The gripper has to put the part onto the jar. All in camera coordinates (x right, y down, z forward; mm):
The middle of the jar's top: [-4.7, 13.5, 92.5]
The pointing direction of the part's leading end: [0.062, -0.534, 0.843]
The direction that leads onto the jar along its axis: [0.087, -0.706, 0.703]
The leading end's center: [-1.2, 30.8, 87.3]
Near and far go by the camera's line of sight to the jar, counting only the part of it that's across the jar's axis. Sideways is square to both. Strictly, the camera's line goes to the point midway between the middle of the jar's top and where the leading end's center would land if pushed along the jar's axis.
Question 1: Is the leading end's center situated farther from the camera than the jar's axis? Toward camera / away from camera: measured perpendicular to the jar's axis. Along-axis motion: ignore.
Yes

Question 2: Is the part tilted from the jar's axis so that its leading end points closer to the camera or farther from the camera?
Farther

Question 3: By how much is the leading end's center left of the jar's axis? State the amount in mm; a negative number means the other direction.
-5.6
